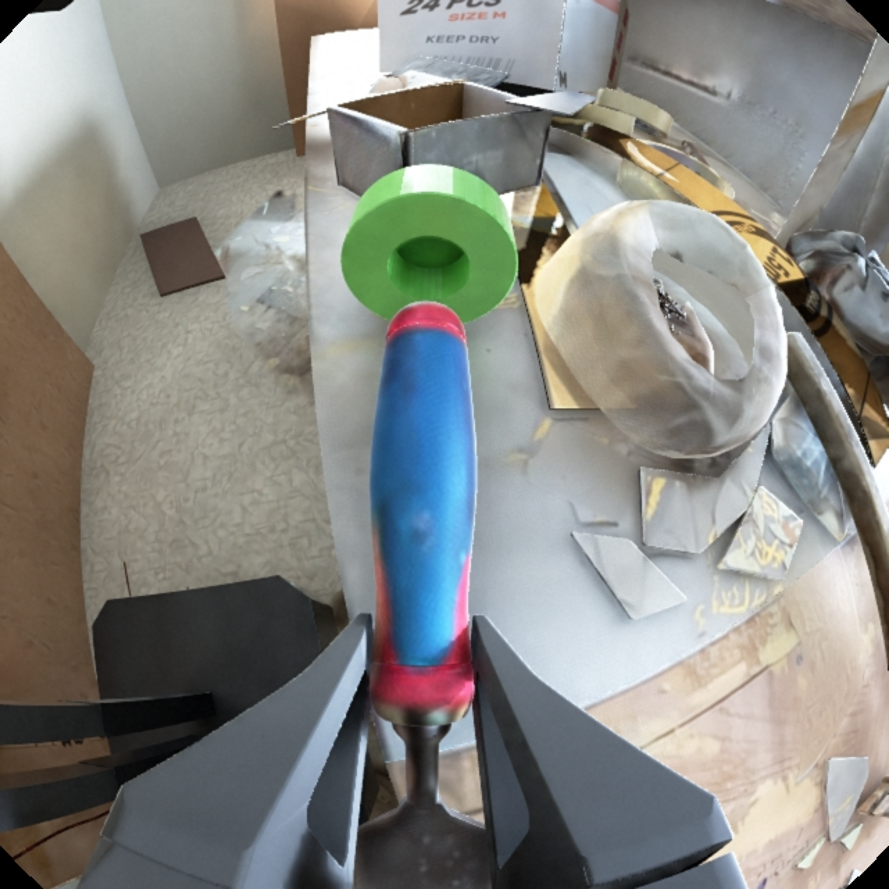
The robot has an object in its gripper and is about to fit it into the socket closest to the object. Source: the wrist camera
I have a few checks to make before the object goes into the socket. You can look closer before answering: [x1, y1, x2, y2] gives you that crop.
[170, 200, 640, 670]
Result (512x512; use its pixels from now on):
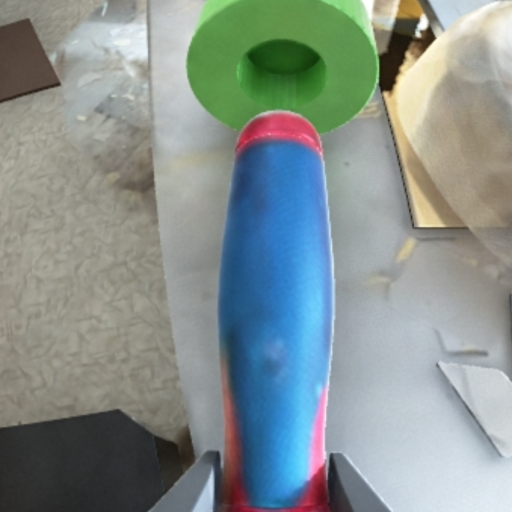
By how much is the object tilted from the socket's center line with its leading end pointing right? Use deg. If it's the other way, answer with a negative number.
-1
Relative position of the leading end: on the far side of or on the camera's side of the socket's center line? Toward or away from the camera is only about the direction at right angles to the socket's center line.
Camera's side
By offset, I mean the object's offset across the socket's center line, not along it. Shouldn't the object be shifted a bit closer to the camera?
No
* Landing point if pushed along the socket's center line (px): (282, 72)
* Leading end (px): (279, 131)
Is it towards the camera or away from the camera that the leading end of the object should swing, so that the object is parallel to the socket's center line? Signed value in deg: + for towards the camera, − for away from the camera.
-4
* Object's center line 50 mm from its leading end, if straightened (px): (272, 277)
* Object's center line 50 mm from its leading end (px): (276, 282)
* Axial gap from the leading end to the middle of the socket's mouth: 29.9 mm
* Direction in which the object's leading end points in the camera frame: [0.00, -0.92, 0.40]
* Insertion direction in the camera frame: [0.01, -0.89, 0.46]
